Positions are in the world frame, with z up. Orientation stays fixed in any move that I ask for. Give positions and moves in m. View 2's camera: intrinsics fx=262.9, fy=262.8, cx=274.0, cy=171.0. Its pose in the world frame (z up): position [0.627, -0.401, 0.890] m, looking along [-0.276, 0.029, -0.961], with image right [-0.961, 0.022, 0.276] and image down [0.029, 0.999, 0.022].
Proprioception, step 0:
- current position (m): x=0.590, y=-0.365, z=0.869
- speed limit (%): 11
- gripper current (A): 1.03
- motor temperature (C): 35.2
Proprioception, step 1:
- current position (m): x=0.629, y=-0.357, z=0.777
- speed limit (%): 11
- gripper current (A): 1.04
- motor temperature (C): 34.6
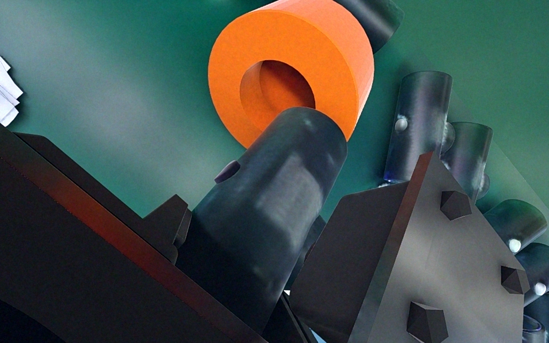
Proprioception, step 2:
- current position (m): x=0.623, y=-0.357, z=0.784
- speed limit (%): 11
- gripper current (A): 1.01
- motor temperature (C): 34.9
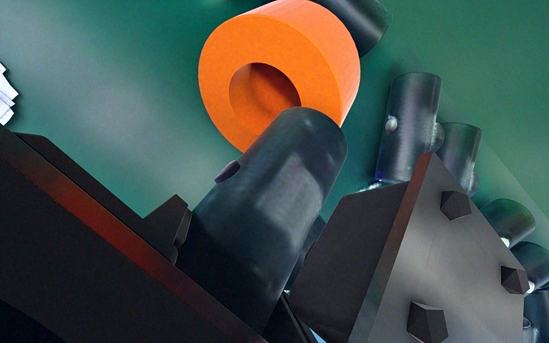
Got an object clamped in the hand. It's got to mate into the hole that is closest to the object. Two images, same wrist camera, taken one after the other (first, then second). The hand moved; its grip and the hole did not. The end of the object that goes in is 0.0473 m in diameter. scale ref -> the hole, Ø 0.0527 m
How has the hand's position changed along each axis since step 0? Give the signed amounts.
x=0.033, y=0.008, z=-0.085
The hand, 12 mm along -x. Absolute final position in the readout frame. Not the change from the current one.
x=0.611, y=-0.357, z=0.784
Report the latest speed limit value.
11%
